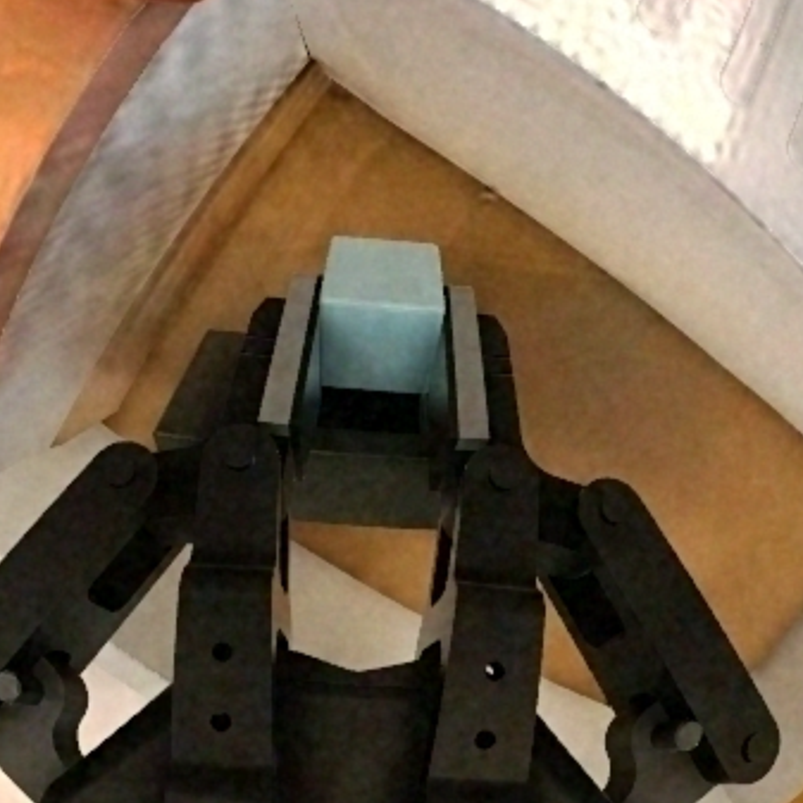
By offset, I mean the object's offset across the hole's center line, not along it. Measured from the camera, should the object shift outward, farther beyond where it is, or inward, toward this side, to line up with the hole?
Inward

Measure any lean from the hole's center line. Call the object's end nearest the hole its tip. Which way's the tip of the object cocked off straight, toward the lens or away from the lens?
Away

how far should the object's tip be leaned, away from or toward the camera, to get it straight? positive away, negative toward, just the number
-7°
